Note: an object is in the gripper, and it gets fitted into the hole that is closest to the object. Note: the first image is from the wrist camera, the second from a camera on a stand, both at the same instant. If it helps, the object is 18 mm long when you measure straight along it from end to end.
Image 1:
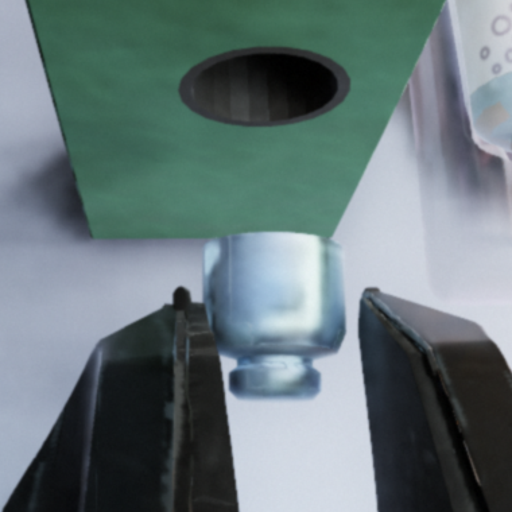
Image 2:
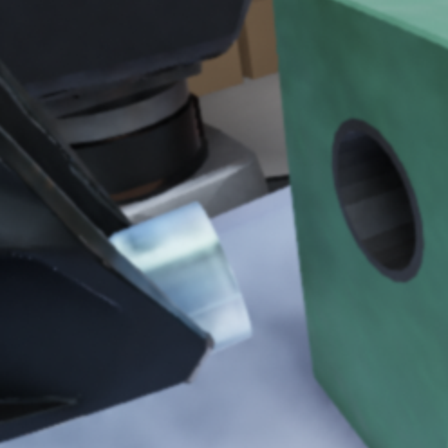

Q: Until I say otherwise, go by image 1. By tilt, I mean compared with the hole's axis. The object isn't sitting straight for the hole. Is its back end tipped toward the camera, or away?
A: Away
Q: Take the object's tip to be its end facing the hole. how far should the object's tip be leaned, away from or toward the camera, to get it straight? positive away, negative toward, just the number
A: +4°
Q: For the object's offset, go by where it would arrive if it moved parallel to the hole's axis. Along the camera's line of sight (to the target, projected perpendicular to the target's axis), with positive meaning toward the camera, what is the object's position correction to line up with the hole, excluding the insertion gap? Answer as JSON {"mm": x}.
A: {"mm": 1.8}
